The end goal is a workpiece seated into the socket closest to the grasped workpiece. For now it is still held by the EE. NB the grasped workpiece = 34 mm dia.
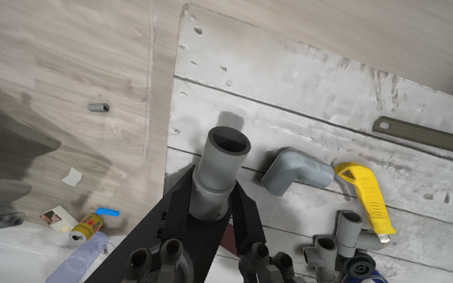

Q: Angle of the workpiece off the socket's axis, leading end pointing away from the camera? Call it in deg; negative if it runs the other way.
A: 2
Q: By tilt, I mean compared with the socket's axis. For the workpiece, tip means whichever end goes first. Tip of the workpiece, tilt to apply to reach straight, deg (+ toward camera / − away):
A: 2°
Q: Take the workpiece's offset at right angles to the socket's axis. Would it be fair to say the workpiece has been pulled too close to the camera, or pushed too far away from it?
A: pulled
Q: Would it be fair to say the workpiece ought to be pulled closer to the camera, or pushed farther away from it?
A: pushed
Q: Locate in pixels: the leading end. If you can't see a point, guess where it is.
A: (204, 201)
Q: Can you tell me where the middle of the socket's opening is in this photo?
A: (208, 200)
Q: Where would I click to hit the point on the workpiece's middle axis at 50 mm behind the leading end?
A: (218, 167)
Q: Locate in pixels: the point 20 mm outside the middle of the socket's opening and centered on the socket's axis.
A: (212, 188)
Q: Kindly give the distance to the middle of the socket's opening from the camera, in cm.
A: 16.3 cm
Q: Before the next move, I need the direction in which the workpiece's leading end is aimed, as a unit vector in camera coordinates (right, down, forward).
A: [-0.30, 0.74, 0.60]
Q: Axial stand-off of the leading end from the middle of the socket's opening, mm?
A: 5 mm
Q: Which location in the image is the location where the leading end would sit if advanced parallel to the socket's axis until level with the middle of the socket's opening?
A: (203, 204)
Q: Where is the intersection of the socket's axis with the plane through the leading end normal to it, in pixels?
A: (209, 197)
